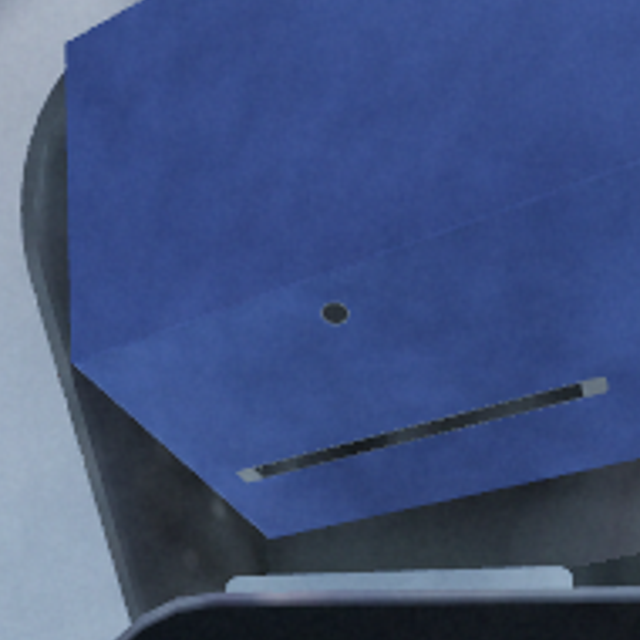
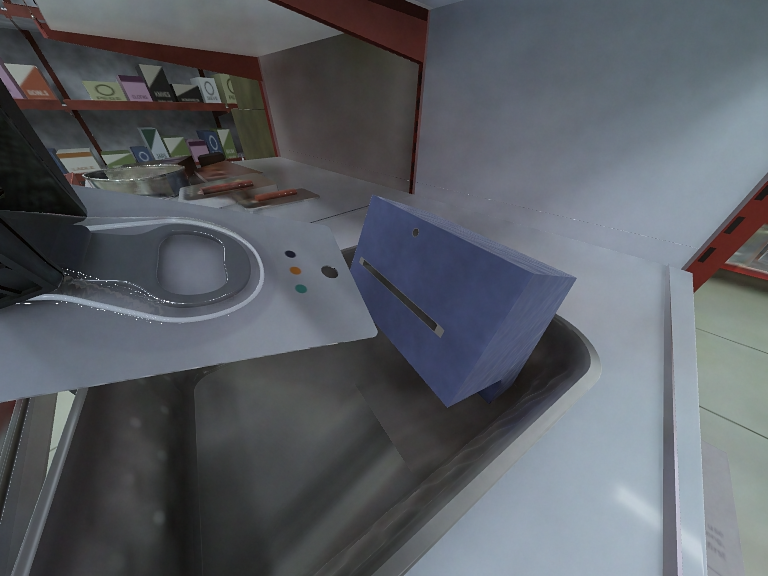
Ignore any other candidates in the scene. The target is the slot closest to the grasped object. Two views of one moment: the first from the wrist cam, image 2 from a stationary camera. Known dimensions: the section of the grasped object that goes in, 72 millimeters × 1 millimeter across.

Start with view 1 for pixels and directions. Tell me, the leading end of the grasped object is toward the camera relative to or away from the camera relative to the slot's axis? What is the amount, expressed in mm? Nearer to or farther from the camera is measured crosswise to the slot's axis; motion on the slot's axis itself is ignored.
toward, 10.7 mm
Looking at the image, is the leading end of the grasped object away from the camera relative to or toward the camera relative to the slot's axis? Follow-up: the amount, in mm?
toward, 10.7 mm
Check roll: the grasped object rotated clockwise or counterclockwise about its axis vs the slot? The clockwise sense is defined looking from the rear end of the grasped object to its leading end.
clockwise
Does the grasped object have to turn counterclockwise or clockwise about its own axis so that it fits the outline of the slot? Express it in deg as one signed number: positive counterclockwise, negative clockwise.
19
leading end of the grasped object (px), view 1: [397, 572]
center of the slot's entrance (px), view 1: [406, 434]
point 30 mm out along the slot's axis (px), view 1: [407, 573]
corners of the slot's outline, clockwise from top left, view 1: [253, 468], [580, 382], [583, 396], [263, 477]
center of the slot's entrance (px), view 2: [393, 289]
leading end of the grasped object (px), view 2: [350, 272]
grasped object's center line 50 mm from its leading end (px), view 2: [230, 268]
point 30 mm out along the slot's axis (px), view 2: [350, 289]
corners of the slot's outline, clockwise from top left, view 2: [364, 259], [437, 324], [434, 331], [362, 264]
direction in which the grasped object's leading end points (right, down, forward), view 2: [0.78, -0.01, 0.63]
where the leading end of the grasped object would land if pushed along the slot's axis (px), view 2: [401, 275]
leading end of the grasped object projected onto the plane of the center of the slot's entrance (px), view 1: [396, 402]
